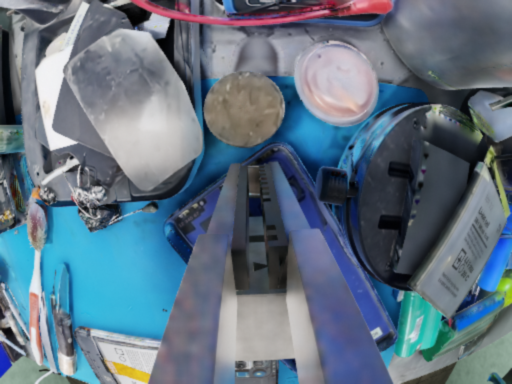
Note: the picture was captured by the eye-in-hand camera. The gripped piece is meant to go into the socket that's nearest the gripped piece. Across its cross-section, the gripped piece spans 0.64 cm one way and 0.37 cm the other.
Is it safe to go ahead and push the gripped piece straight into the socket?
Not yet. Twist the gripped piece 7° counterclockwise, as seen from its tail end. Then slide it straight in.
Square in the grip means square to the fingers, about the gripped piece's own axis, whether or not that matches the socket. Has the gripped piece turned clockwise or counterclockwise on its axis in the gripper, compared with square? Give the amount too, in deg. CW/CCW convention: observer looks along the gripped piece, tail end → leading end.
Unclear from this view: somewhere between 15° clockwise and 14° counterclockwise. I'd look again from closer, or from another side.
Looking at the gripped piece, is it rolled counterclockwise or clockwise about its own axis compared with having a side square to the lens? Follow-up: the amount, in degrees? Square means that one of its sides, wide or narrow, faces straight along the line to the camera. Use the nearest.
Unclear from this view: probably between 31° clockwise and 1° clockwise. A closer look or another angle would help.
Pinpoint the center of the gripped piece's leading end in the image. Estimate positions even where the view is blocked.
(255, 197)
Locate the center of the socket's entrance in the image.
(257, 238)
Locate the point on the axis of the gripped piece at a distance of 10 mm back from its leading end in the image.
(254, 172)
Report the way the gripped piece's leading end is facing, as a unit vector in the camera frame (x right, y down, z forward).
[0.04, 0.98, 0.18]
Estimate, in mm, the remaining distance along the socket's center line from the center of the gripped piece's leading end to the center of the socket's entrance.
17.3 mm
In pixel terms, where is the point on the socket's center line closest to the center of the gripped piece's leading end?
(256, 197)
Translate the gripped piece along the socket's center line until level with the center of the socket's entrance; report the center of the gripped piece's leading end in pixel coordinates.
(257, 238)
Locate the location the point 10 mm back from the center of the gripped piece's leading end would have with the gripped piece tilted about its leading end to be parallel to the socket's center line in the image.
(254, 172)
